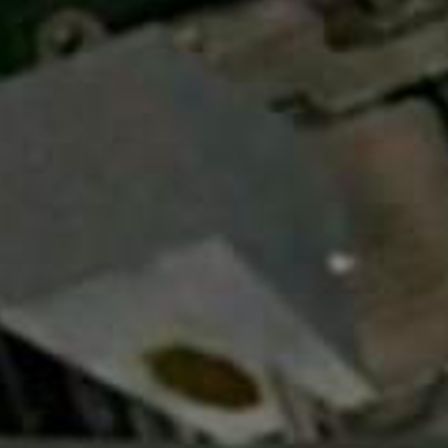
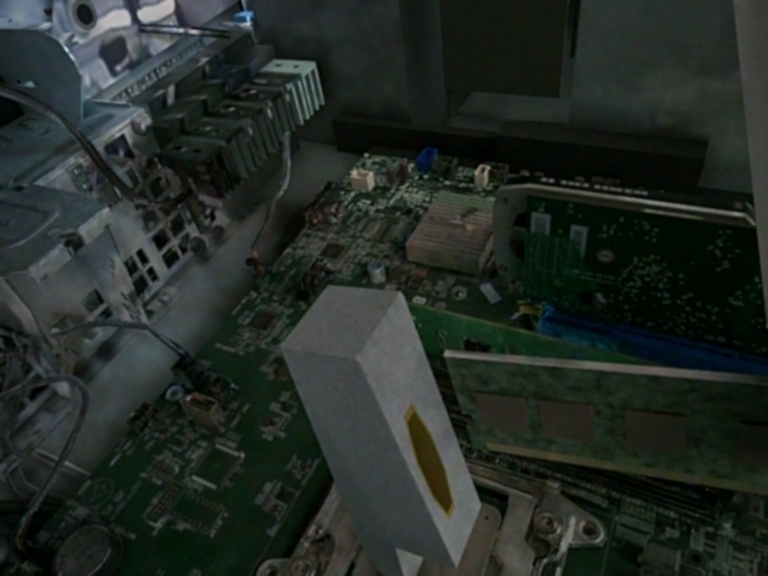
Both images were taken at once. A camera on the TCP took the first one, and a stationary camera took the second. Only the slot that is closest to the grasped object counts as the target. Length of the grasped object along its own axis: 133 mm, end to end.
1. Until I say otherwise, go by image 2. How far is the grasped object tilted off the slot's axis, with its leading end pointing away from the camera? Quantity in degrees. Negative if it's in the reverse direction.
-4
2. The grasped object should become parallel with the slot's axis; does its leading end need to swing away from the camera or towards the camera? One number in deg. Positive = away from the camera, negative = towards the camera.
4
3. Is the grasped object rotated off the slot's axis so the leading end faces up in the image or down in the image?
down
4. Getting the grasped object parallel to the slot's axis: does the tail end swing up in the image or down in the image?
down
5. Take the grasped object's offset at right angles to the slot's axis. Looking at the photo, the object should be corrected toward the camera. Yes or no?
No
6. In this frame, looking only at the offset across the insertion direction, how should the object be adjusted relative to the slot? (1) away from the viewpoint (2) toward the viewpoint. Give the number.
1
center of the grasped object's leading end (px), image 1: [298, 387]
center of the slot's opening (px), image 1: [209, 382]
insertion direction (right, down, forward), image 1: [-0.33, -0.84, 0.43]
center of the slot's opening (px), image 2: [431, 466]
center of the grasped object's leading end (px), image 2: [460, 402]
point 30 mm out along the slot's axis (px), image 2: [565, 502]
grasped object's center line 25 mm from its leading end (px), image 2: [579, 417]
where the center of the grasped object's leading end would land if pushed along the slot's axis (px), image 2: [435, 397]
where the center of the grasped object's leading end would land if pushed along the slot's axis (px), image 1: [276, 325]
